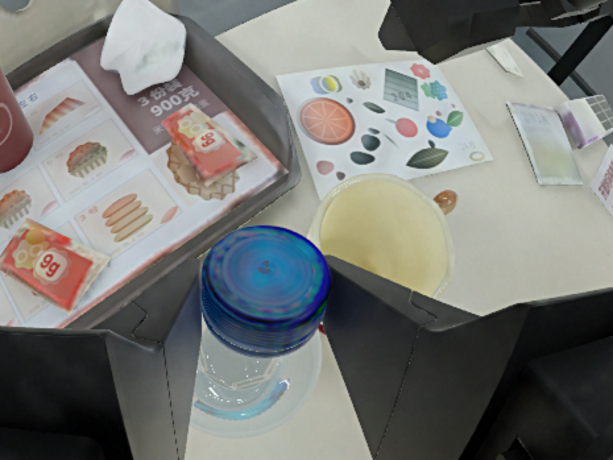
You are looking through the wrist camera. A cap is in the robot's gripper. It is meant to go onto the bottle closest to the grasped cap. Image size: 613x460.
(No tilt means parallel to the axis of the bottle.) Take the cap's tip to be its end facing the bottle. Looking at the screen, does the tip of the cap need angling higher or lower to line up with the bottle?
Higher

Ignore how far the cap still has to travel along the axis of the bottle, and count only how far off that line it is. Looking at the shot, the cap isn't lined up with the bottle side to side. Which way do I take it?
Left

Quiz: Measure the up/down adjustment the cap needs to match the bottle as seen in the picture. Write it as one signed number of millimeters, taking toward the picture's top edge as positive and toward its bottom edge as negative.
-8.9 mm

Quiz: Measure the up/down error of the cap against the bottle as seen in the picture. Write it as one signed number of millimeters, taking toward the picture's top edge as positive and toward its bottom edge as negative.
+8.9 mm
